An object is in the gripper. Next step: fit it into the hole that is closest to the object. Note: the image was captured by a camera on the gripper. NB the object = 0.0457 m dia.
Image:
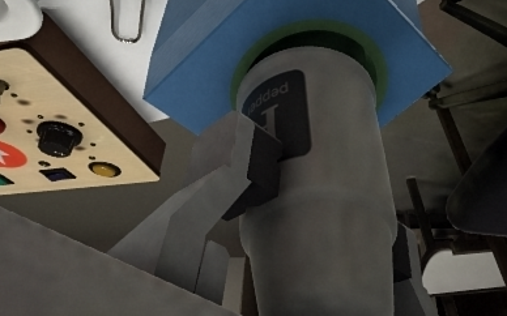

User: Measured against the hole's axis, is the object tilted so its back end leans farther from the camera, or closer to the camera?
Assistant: Farther
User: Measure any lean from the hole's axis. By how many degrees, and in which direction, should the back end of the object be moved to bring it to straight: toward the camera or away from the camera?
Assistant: 4°, toward the camera
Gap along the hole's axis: 5.1 mm
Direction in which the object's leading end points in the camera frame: [-0.02, -0.59, 0.81]
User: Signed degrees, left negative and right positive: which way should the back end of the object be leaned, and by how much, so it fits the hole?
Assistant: +8°
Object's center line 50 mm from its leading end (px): (318, 236)
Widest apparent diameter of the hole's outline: 137 px
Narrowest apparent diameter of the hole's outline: 111 px
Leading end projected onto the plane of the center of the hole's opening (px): (303, 93)
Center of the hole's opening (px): (310, 91)
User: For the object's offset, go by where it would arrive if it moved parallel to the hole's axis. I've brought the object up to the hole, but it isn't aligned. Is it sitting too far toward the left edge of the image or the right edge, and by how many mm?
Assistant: The left edge, 2.6 mm
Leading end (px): (305, 101)
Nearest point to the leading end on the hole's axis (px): (313, 99)
